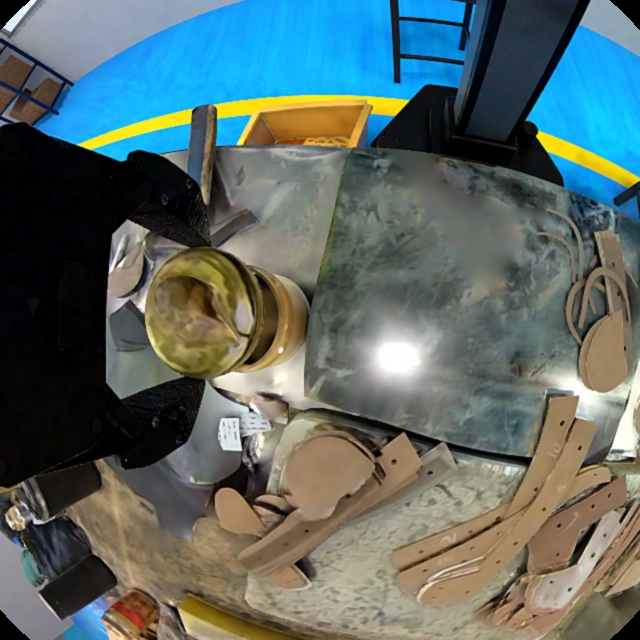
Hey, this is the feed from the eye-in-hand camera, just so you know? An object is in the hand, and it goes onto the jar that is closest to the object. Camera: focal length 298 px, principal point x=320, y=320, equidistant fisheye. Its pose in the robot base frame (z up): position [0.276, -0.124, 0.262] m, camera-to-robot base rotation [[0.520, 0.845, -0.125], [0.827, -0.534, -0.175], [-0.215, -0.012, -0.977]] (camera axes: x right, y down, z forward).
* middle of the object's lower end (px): x=203, y=312
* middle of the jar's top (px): x=231, y=318
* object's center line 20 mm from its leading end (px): x=187, y=311
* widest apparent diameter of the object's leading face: 129 px
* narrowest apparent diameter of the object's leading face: 111 px
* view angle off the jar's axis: 30°
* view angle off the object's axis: 28°
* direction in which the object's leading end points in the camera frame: [0.09, 0.00, 1.00]
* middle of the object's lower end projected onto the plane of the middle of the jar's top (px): x=226, y=314
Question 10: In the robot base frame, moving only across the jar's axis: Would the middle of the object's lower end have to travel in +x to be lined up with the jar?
yes
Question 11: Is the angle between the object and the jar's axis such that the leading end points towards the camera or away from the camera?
away
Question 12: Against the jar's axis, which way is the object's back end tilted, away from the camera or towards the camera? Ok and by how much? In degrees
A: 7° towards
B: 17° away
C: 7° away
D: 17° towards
A
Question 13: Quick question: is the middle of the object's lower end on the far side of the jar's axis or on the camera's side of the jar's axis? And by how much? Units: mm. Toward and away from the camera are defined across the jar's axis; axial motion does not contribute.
4.2 mm to the far side
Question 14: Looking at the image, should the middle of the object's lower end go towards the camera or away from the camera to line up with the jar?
towards
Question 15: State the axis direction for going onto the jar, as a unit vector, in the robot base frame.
[0.00, 0.00, -1.00]
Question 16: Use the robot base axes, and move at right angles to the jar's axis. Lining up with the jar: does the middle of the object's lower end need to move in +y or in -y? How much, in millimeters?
1.9 mm +y
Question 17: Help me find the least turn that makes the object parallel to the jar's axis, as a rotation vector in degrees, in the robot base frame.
[6, -4, 0]
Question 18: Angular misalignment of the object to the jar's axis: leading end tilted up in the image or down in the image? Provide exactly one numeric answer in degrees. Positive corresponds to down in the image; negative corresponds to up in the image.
0
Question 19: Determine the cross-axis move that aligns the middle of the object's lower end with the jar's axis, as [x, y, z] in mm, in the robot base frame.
[4.7, 1.9, 0.0]
